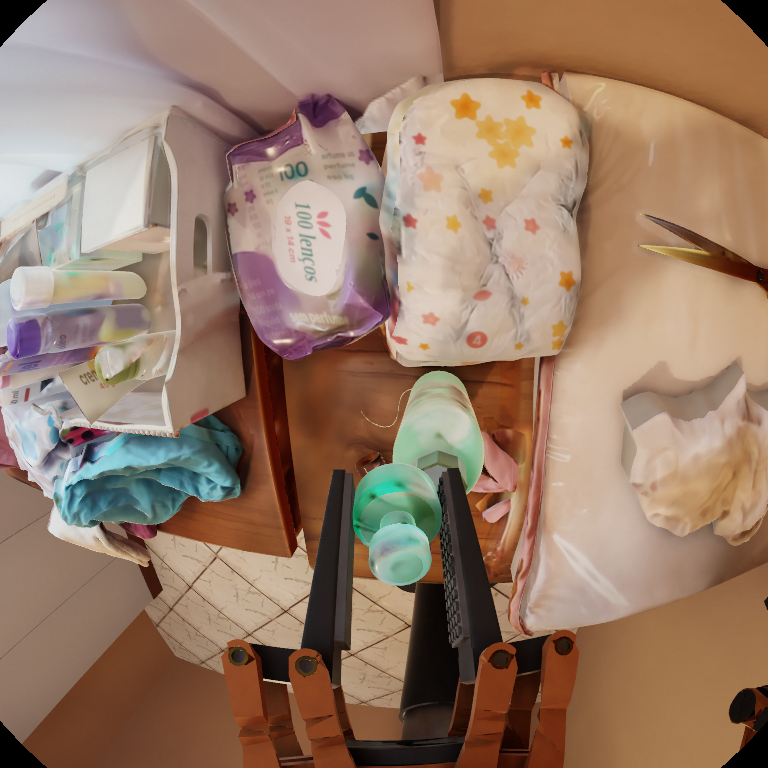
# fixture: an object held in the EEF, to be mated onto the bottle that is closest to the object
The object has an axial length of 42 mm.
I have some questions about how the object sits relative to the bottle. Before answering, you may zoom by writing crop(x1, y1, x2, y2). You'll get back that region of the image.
crop(280, 400, 500, 620)
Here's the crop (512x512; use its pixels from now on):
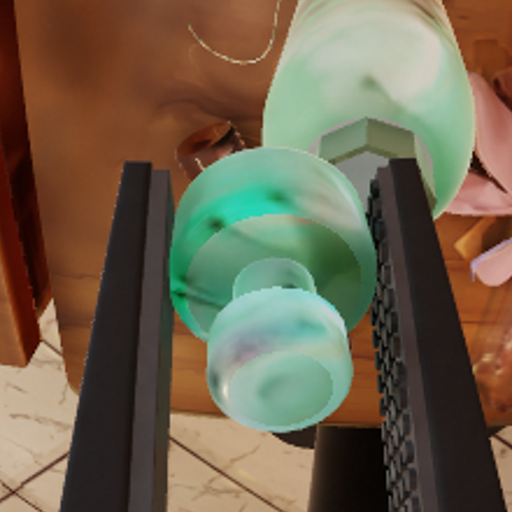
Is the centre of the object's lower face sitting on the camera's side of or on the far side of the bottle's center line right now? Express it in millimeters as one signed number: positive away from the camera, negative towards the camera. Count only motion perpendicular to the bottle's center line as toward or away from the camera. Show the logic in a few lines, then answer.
Leading end at [269, 231], bottle at [368, 205]
Gap along the axis ≈ 26.3 mm
Pushed straight on, it lands at [284, 165]
Its miss has a component of 31.1 px towards the camera
Scale that way ≈ 4.26 px/mm
Offset = 31.1 / 4.26 = 7.3 mm
Final answer: -7.3
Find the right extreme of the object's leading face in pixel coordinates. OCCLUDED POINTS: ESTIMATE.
[364, 234]
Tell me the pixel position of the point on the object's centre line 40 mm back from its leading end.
[280, 380]
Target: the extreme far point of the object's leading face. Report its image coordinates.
[262, 307]
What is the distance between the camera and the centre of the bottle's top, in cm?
17.2 cm
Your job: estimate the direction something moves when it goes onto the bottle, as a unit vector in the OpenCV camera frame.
[0.15, -0.21, 0.97]
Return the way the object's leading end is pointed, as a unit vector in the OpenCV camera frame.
[-0.01, -0.21, 0.98]
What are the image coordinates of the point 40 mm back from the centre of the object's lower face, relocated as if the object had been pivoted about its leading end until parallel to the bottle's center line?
[233, 379]
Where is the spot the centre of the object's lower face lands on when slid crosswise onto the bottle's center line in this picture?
[366, 276]
